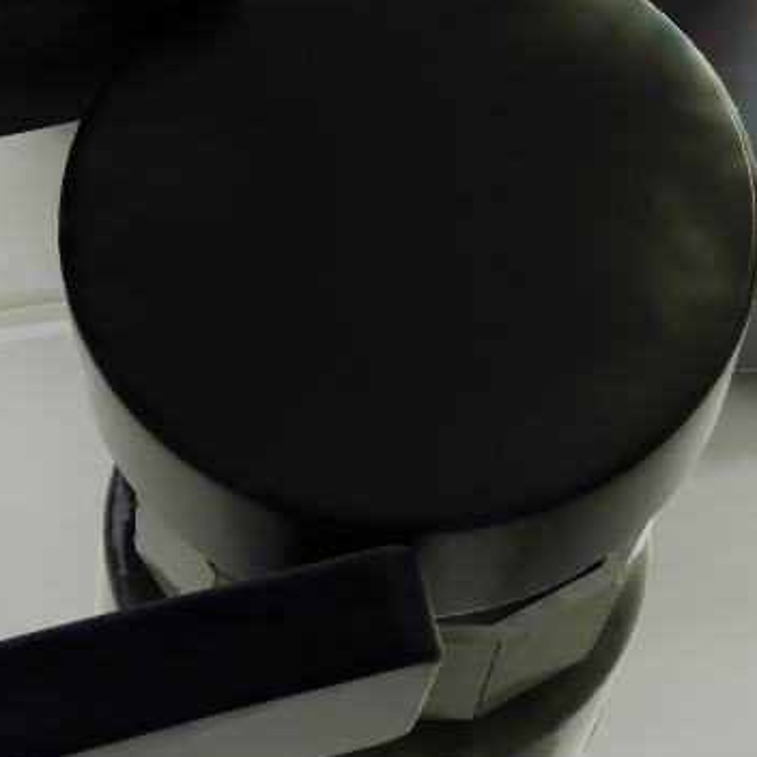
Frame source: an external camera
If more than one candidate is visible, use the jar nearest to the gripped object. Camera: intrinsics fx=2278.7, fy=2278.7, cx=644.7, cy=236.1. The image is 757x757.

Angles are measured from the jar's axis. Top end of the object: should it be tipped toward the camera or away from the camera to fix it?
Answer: away
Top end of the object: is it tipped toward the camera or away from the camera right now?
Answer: toward
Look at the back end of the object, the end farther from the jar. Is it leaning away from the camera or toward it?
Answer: Toward it
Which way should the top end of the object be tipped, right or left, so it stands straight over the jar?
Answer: It should be tipped right.
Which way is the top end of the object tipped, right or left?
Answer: It's tipped left.
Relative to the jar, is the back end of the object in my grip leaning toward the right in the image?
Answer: No
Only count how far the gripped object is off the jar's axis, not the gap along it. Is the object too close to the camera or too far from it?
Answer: Too close
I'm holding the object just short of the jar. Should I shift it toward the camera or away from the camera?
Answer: I should shift it away from the camera.
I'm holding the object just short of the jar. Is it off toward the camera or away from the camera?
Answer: It's off toward the camera.
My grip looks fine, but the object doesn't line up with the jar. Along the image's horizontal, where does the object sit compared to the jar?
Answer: To the left of it.
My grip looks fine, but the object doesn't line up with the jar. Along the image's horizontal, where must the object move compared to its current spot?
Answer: To the right of it.
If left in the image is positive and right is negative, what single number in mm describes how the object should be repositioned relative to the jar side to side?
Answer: -2 mm
